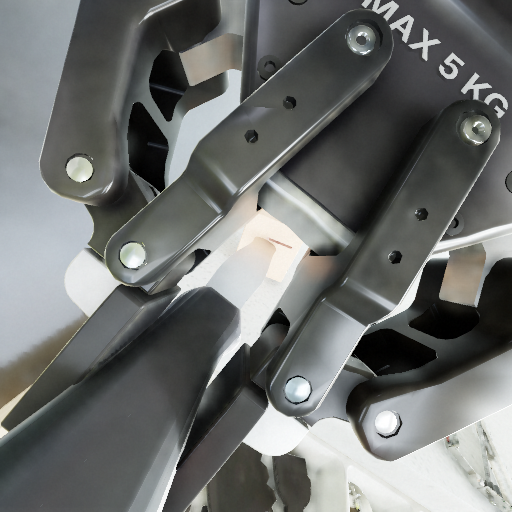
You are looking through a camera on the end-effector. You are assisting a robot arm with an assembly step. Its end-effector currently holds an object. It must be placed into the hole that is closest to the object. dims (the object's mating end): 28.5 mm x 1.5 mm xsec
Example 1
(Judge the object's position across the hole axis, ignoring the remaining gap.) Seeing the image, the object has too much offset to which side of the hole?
The left

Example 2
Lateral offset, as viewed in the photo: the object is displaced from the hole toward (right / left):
Left

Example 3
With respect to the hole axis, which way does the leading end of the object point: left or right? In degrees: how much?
3° right

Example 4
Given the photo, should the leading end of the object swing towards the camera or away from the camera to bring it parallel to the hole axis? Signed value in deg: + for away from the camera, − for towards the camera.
-14

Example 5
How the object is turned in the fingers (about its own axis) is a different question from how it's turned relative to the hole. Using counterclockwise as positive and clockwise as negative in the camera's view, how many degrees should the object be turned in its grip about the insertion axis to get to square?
-8°
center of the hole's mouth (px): [280, 243]
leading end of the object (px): [267, 241]
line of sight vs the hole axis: 26°

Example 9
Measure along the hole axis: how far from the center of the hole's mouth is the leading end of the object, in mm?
Hard to tell from this far: about 0 to 11 mm. A closer look would settle it.
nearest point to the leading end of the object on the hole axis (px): [280, 243]
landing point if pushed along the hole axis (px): [267, 240]
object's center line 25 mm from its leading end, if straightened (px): [264, 250]
